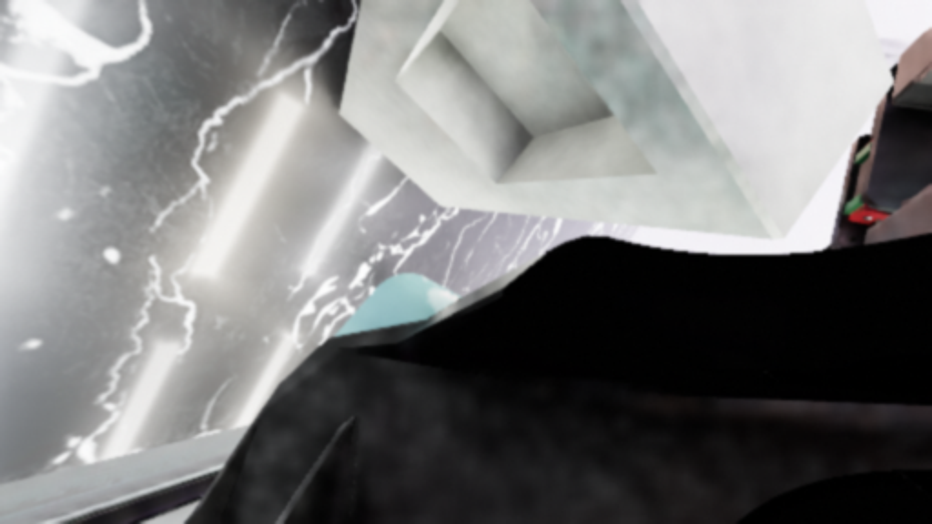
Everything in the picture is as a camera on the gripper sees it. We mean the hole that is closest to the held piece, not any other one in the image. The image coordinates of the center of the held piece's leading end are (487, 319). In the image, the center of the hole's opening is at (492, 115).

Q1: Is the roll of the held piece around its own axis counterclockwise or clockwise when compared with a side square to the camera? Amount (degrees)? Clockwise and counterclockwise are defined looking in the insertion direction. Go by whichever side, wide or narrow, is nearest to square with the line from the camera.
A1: Clockwise, 32°
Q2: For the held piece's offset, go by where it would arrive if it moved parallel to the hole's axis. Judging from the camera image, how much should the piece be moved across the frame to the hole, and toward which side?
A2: 20.2 mm toward the left
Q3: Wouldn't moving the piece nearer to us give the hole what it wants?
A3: Yes
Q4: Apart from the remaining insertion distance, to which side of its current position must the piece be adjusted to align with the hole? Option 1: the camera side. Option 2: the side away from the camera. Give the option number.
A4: 1
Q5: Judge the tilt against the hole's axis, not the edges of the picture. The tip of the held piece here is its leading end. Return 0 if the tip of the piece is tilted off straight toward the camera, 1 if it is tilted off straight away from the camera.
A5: 1
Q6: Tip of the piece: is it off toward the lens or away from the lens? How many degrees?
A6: Away from the lens, 5°
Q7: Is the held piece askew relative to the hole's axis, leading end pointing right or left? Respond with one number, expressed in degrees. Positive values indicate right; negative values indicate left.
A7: 1
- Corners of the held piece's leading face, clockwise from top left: (416, 268), (515, 317), (598, 397), (473, 319)
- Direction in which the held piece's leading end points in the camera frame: [0.63, -0.75, 0.18]
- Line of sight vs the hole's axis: 66°
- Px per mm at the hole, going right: 6.7
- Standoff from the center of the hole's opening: 23.8 mm
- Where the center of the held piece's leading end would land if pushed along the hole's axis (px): (565, 219)
